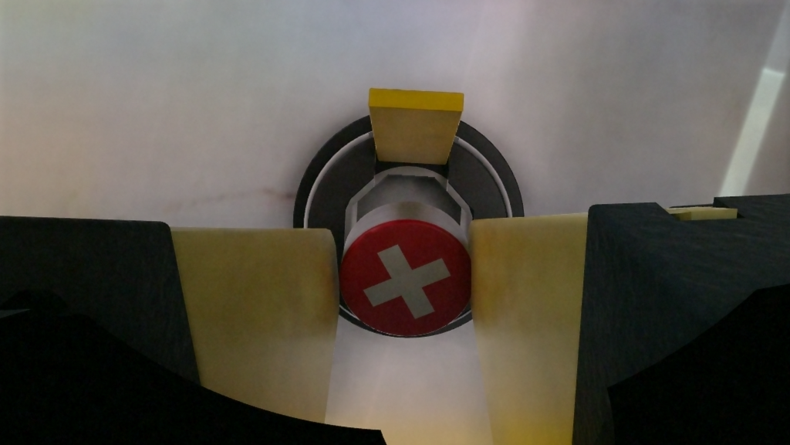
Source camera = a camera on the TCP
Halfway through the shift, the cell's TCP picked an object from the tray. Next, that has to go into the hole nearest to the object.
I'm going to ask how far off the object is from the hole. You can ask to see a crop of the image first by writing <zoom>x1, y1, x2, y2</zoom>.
<zoom>280, 40, 580, 340</zoom>
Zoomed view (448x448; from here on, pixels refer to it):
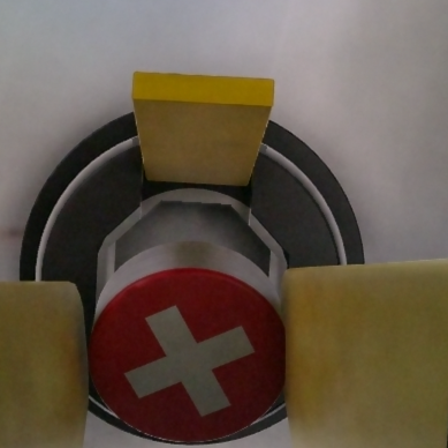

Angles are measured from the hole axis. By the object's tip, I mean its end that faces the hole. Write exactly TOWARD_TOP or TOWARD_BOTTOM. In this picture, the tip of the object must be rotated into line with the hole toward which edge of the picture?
TOWARD_BOTTOM

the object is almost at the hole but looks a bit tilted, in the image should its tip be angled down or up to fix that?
its tip should be angled down.

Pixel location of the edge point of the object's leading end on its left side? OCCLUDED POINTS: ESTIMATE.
[94, 325]

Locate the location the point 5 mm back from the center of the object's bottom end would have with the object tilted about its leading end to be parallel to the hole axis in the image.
[188, 333]

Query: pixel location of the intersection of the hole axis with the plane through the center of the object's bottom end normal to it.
[189, 325]

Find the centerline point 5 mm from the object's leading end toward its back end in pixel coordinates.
[189, 348]

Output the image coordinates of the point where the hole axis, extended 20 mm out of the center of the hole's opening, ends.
[189, 329]

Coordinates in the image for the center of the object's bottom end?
[189, 325]

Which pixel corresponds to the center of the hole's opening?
[190, 302]

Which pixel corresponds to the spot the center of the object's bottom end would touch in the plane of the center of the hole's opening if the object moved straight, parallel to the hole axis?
[190, 302]
